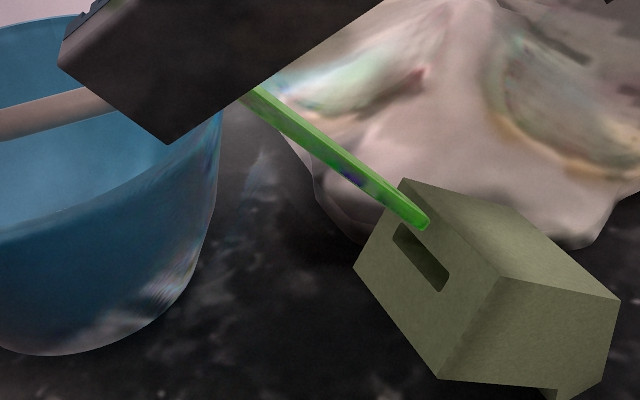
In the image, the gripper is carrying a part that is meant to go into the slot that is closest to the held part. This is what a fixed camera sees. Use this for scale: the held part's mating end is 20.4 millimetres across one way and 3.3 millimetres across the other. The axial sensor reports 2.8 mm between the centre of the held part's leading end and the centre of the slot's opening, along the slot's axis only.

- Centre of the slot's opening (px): [419, 255]
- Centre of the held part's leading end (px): [418, 216]
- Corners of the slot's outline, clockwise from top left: [401, 220], [451, 274], [439, 294], [391, 238]
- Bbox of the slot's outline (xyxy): [391, 220, 451, 294]
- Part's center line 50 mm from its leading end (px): [257, 98]
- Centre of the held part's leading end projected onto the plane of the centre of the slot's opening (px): [427, 219]
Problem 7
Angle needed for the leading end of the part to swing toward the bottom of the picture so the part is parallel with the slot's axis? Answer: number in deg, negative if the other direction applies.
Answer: -17.3
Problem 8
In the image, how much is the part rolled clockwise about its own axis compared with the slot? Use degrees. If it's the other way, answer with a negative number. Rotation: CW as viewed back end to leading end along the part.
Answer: -3.3
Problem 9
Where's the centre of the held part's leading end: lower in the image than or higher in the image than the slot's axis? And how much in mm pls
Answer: Higher, 8.7 mm
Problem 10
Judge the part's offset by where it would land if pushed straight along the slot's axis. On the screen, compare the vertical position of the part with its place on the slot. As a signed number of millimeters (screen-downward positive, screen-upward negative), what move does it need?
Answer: +8.7 mm
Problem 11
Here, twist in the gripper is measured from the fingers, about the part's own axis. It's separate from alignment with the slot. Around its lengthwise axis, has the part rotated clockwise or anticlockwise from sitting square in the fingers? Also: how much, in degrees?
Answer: Anticlockwise, 26.5°
